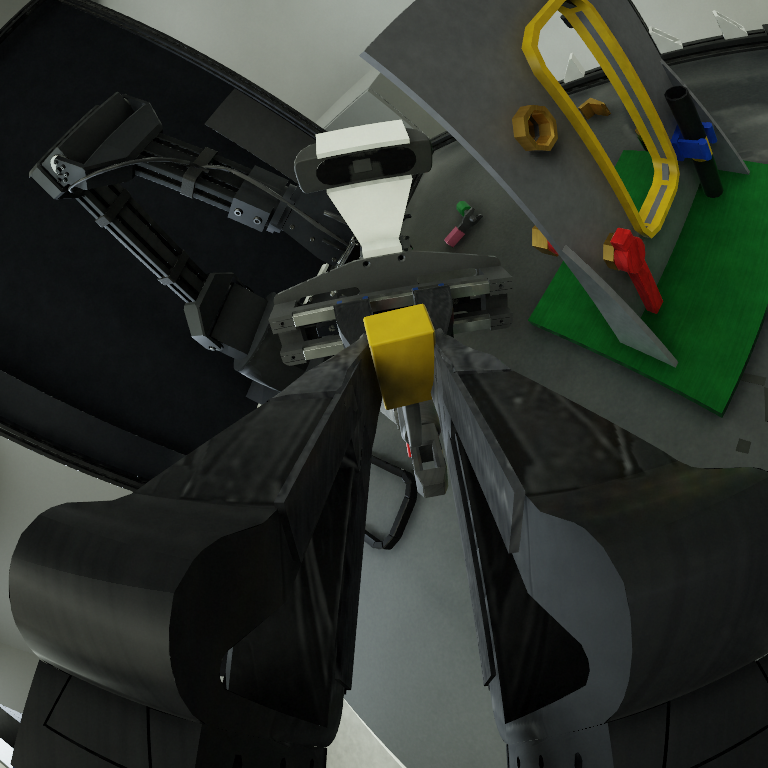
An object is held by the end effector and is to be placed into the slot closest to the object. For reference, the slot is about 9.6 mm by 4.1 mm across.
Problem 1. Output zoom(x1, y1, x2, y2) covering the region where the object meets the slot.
zoom(320, 330, 480, 490)
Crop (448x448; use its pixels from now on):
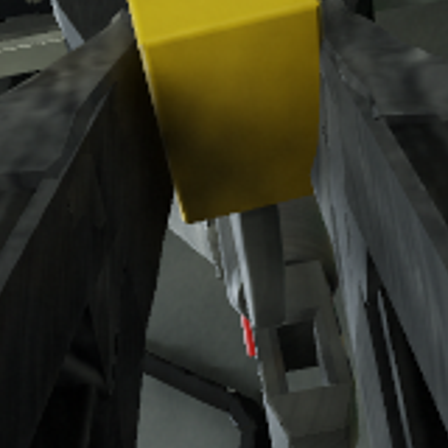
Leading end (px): (266, 311)
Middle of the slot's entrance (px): (301, 349)
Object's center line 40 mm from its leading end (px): (229, 57)
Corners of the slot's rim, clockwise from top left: (271, 319), (314, 311), (331, 380), (285, 389)
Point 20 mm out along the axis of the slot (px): (280, 194)
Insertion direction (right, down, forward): [0.16, 0.81, 0.57]
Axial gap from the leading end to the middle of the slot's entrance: 3.5 mm
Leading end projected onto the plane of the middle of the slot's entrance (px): (270, 335)
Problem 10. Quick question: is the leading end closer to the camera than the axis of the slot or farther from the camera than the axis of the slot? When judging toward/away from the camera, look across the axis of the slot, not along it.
Farther
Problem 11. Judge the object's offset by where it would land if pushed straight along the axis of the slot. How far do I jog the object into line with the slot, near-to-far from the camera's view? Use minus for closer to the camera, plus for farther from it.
-2.6 mm
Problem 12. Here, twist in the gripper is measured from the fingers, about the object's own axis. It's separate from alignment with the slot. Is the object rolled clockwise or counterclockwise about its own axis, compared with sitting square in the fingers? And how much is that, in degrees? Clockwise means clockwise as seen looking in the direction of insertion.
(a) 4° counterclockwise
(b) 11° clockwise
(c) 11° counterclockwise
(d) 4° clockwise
c
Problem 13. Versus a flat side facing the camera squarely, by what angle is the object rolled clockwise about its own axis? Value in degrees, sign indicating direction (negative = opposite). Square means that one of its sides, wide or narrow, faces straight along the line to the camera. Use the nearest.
-6
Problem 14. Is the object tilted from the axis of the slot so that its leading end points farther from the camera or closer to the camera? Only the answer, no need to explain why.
Farther
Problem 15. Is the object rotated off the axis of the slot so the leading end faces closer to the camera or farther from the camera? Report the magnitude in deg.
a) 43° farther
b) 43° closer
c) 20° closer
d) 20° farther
d
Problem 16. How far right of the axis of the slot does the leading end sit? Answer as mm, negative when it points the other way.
-2.9
